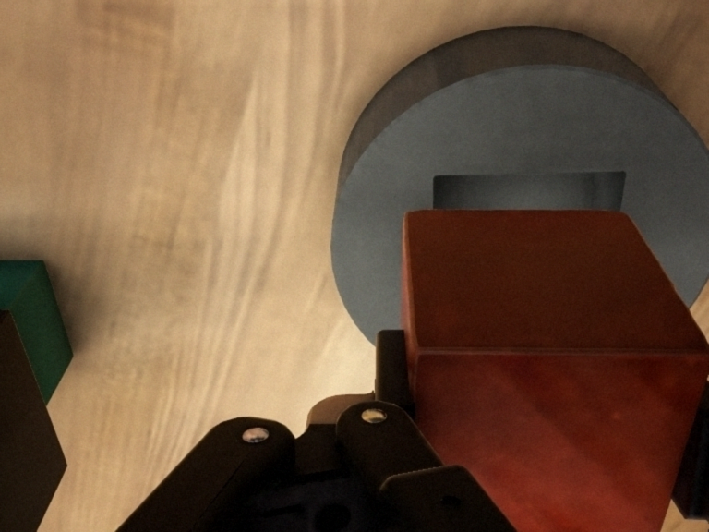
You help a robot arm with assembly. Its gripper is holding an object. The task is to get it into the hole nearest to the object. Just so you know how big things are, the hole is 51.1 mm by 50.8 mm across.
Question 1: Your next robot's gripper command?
Shift the object 7.2 mm right and 11.3 mm farther from the camera. Then guide it straight in.
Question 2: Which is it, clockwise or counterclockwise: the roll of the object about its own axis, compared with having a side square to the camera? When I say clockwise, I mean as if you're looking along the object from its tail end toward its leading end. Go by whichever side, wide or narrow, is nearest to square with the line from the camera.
clockwise
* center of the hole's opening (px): (522, 254)
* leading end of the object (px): (504, 300)
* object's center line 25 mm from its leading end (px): (521, 367)
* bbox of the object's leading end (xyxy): [399, 207, 628, 380]
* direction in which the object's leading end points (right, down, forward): [0.03, -0.53, 0.85]
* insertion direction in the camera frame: [0.04, -0.55, 0.83]
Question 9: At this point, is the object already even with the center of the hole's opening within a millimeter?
no
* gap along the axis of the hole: 34.1 mm
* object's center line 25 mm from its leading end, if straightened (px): (520, 369)
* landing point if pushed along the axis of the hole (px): (488, 227)
